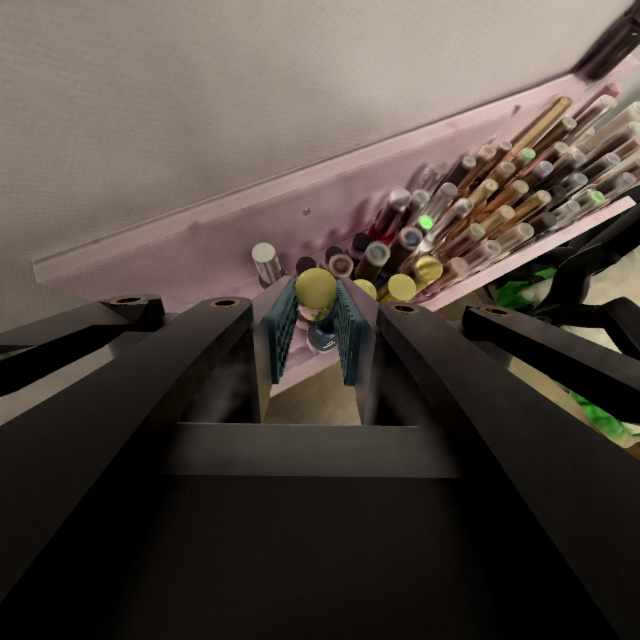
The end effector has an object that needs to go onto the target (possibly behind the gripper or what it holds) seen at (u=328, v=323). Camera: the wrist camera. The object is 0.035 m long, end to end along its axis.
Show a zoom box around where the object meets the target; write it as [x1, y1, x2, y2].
[270, 250, 370, 350]
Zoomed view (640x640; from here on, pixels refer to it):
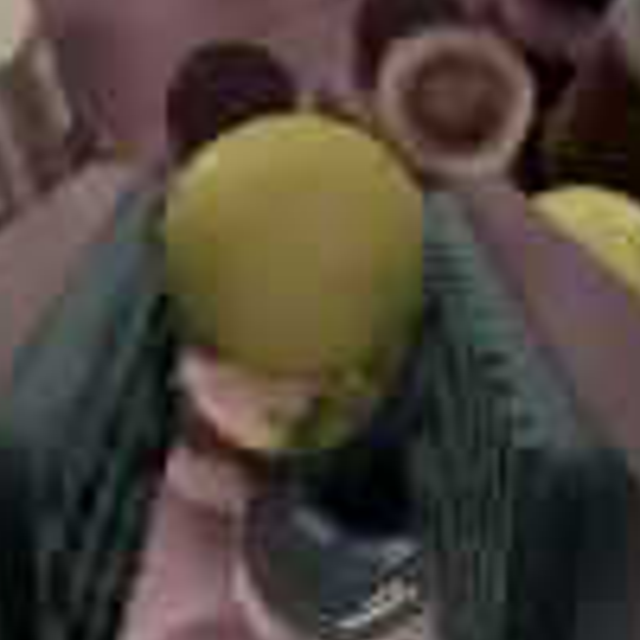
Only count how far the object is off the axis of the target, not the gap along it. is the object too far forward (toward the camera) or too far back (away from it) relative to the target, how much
too far back, 8.5 mm
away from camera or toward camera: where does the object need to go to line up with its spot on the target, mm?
toward camera, 8.5 mm
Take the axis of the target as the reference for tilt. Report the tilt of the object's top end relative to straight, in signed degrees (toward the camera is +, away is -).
+5°
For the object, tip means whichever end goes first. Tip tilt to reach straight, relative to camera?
5° toward the camera.
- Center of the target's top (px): (373, 470)
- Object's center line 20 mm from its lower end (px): (293, 298)
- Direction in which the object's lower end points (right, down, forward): [-0.04, 0.16, 0.99]
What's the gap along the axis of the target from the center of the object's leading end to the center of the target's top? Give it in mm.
Hard to tell from nearly end-on: roughly 0 to 9 mm. A look from the side would settle it.
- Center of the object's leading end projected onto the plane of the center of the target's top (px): (288, 370)
